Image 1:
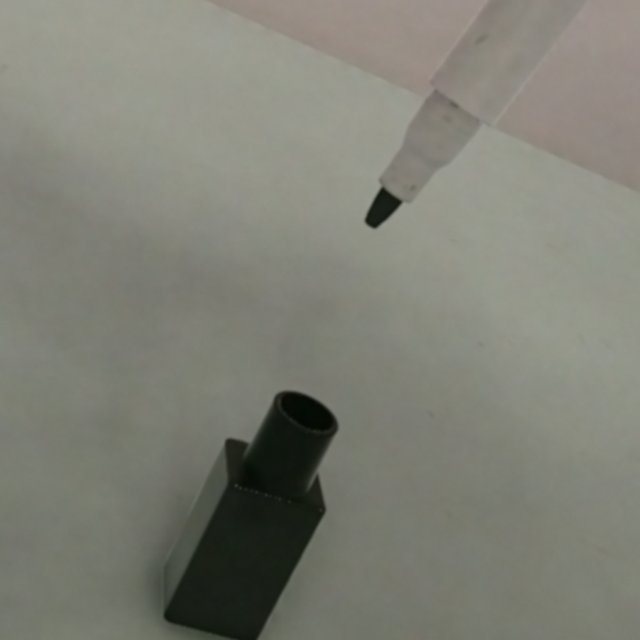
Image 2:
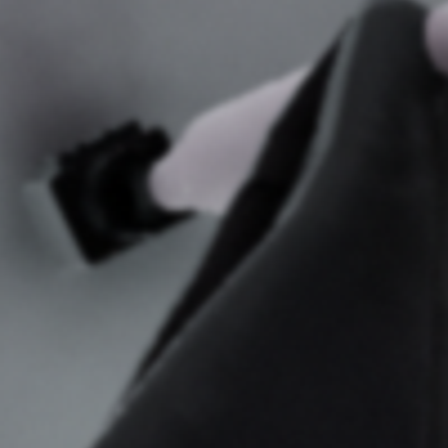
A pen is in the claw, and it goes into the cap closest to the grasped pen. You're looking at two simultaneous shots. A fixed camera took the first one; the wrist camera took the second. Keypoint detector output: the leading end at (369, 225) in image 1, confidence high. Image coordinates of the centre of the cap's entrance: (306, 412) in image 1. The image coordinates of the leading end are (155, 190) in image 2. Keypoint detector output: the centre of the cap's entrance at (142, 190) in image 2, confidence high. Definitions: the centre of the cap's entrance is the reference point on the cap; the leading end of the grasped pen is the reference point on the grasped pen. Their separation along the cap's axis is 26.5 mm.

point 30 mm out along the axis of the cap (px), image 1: (408, 210)
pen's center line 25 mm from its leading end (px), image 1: (496, 54)
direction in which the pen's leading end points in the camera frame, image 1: [-0.55, 0.79, 0.26]
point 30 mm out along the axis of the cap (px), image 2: (198, 171)
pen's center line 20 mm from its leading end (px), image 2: (235, 159)
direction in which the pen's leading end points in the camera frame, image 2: [-0.42, 0.18, 0.89]
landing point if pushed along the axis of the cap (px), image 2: (110, 205)
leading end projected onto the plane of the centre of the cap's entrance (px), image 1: (280, 403)
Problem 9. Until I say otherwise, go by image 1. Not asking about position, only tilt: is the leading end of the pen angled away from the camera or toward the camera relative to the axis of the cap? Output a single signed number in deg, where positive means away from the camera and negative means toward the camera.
-4
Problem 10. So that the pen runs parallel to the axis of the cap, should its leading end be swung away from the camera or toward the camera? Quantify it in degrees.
away, 4 degrees
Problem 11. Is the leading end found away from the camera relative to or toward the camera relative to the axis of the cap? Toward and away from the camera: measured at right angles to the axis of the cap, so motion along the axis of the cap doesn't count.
toward
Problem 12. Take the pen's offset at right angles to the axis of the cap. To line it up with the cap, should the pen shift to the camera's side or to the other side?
the other side
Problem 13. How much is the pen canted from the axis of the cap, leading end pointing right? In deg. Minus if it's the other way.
-10
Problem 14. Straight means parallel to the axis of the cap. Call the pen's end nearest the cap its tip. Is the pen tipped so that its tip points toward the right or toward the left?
Its tip points toward the left.
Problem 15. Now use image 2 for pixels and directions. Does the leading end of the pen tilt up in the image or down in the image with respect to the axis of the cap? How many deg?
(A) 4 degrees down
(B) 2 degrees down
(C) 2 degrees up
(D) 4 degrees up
A
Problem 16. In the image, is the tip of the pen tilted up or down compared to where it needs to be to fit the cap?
down
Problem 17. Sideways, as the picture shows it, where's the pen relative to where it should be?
Too far left
